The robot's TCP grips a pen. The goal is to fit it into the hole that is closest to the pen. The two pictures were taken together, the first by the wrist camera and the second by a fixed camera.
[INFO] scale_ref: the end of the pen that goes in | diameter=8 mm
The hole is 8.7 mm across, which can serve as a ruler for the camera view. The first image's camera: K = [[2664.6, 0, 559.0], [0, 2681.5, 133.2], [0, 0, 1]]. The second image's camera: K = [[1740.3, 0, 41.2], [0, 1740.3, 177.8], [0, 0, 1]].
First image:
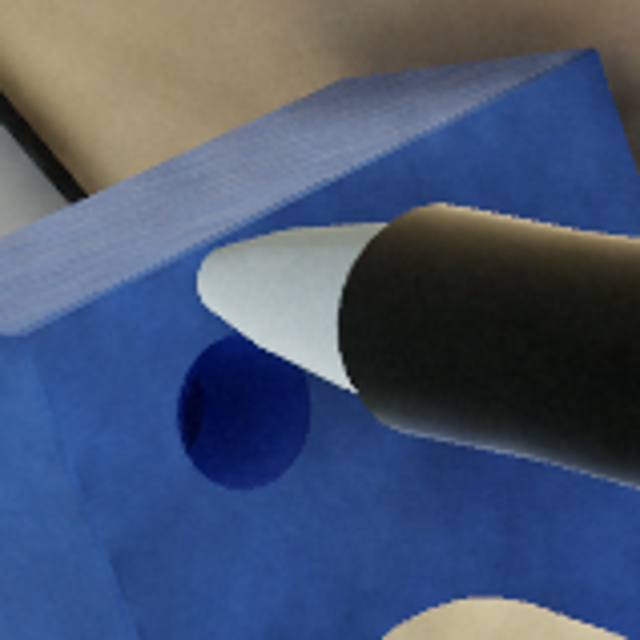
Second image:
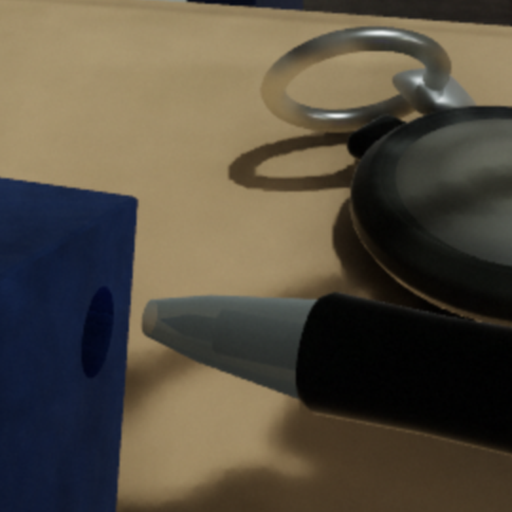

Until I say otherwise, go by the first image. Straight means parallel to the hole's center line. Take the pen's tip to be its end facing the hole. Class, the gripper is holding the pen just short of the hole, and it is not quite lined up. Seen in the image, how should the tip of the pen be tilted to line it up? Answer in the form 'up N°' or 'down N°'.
down 7.0°
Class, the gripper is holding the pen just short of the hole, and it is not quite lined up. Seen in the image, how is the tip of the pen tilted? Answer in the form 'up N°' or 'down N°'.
up 7.0°
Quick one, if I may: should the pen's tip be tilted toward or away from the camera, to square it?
Away
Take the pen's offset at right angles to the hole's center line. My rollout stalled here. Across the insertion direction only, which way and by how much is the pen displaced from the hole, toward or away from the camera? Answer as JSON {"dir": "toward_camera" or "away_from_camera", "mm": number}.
{"dir": "toward_camera", "mm": 3.1}
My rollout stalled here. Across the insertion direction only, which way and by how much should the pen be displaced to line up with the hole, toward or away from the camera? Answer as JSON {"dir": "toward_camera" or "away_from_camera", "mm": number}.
{"dir": "away_from_camera", "mm": 3.1}
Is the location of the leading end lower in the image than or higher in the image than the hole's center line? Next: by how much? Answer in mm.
Higher, 7.1 mm
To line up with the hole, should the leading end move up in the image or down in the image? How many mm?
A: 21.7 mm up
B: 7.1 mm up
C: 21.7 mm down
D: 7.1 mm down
D
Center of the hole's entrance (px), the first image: (245, 411)
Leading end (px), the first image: (225, 279)
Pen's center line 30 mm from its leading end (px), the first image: (597, 351)
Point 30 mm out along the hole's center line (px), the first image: (593, 427)
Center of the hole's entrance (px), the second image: (97, 332)
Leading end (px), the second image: (149, 317)
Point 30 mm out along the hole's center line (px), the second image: (421, 388)
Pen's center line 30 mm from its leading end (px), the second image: (454, 378)
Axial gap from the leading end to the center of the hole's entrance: 2.5 mm
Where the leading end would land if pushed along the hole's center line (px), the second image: (124, 313)
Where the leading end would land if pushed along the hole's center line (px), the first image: (200, 280)
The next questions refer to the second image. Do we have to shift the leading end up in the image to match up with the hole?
No
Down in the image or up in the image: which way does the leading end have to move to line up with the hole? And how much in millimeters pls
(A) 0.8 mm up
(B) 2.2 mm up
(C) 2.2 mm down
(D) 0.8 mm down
C
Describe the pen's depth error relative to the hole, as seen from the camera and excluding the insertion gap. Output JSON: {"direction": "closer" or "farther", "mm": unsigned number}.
{"direction": "farther", "mm": 7.5}
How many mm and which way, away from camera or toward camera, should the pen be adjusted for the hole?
7.5 mm toward the camera.
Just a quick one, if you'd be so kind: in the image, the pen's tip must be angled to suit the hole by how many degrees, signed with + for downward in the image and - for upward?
+1.7°
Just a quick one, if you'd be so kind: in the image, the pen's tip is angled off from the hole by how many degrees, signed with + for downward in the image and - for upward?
-1.7°
